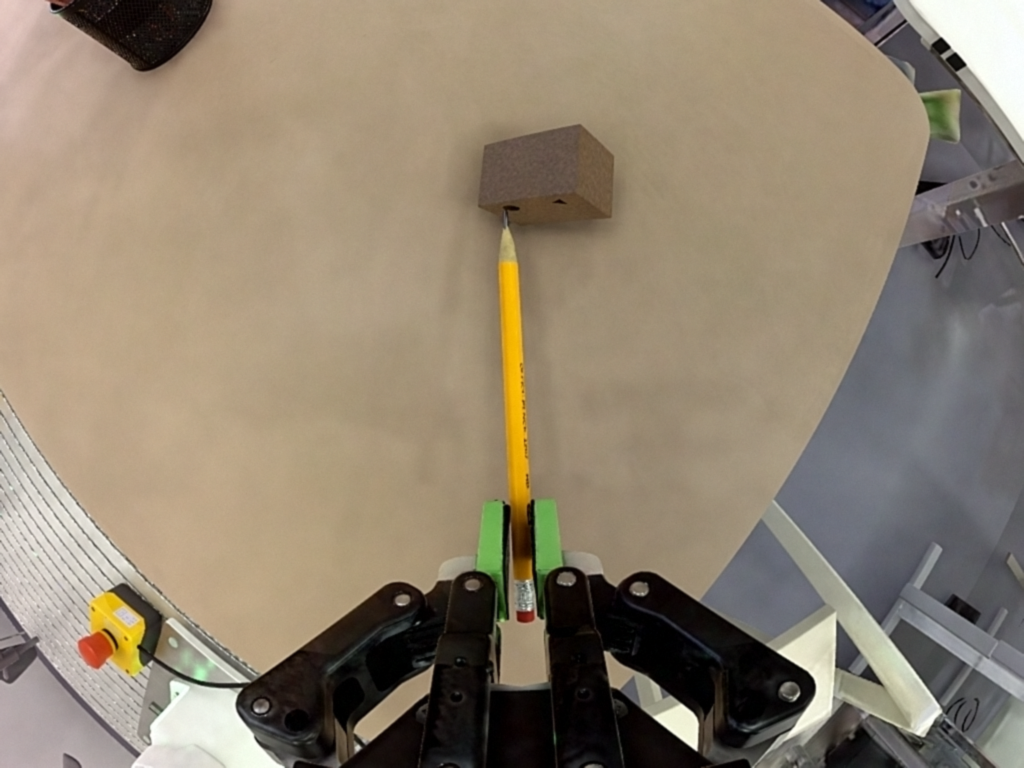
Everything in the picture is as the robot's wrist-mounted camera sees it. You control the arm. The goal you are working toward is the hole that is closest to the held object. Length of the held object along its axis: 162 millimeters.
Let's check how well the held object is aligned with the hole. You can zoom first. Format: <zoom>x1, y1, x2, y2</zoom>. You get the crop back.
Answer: <zoom>450, 160, 550, 260</zoom>
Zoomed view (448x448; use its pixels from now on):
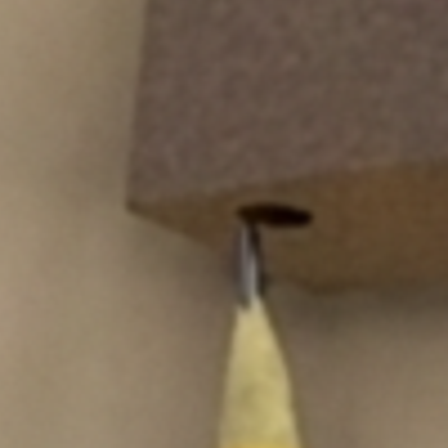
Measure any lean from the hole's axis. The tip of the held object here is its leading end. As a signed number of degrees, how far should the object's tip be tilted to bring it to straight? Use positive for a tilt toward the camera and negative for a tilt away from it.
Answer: +14°
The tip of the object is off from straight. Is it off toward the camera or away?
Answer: away
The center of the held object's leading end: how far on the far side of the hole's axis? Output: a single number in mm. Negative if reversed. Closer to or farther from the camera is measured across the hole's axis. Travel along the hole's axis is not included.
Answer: -0.1
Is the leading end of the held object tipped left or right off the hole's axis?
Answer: Left
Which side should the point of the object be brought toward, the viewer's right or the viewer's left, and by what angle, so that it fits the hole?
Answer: The viewer's right, 7°
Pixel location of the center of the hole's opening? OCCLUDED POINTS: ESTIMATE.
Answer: [274, 215]
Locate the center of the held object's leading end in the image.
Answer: [247, 222]
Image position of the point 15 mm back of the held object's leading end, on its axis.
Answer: [254, 361]
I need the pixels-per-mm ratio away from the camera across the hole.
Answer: 3.2
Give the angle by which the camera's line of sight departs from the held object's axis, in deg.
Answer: 58
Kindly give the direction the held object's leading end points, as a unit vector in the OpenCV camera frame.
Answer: [-0.05, -0.98, 0.18]
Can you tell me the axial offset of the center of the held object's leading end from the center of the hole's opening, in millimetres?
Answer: 0.9
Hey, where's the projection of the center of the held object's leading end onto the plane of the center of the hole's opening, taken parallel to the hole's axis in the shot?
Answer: [248, 213]
